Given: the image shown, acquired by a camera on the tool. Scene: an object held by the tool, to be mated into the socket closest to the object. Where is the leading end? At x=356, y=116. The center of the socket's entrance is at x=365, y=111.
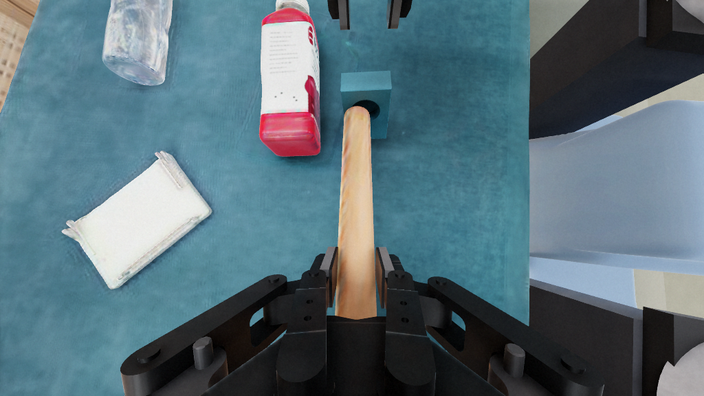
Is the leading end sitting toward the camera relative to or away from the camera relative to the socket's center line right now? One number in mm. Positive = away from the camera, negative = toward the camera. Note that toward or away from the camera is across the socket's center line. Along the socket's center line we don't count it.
+3.7
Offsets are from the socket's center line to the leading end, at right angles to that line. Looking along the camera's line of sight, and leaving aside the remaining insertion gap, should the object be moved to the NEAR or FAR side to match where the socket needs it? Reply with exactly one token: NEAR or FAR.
NEAR
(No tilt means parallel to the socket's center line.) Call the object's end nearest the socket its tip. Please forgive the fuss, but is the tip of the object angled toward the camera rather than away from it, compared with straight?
No
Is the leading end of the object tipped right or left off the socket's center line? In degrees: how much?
0 deg
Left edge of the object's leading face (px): x=344, y=116
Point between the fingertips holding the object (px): x=357, y=264
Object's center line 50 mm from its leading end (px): x=356, y=154
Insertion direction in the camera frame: [0.01, -0.92, 0.40]
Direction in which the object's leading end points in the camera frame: [0.01, -0.87, 0.50]
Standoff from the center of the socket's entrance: 2.2 mm
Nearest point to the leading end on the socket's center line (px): x=365, y=113
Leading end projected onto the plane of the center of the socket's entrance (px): x=356, y=114
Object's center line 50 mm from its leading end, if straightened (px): x=356, y=158
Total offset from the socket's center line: 9.1 mm
